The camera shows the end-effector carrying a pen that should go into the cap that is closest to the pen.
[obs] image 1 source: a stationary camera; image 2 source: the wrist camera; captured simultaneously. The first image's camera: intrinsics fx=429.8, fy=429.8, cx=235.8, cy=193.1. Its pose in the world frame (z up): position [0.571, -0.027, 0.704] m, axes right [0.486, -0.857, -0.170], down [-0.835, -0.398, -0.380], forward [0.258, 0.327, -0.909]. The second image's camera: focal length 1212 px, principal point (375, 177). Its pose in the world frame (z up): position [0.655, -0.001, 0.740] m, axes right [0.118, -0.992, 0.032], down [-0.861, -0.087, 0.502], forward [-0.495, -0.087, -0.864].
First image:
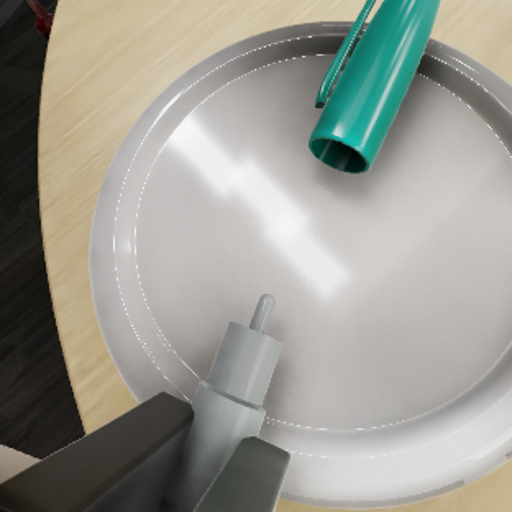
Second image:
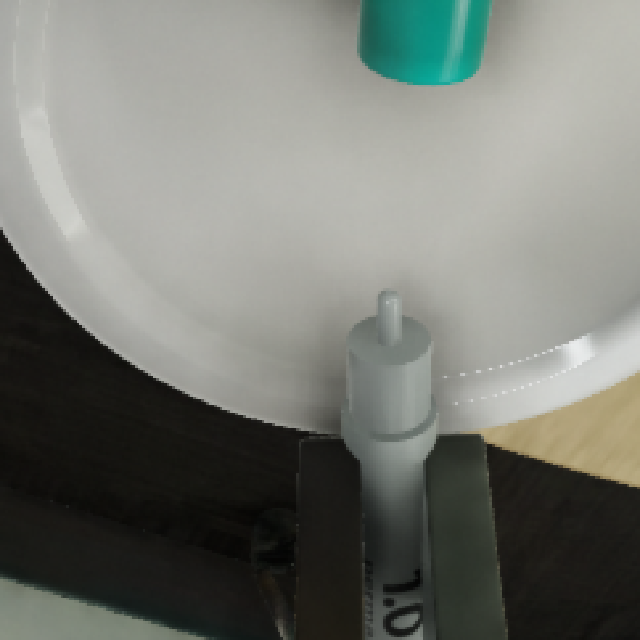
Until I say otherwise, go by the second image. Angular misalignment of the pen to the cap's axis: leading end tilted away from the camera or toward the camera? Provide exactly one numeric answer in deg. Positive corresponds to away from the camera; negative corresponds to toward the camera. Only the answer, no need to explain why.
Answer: 0

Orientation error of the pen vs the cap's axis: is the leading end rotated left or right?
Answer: left

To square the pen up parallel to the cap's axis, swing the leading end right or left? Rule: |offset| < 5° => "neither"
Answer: right
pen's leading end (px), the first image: (270, 293)
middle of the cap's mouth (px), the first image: (338, 155)
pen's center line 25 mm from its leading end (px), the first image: (212, 451)
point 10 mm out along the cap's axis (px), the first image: (315, 202)
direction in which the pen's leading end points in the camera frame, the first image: [0.37, -0.88, 0.31]
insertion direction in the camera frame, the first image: [0.46, -0.85, 0.26]
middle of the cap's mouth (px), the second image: (418, 58)
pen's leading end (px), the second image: (389, 291)
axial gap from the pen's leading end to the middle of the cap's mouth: 0.0282 m
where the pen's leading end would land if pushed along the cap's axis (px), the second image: (417, 58)
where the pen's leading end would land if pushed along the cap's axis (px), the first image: (337, 155)
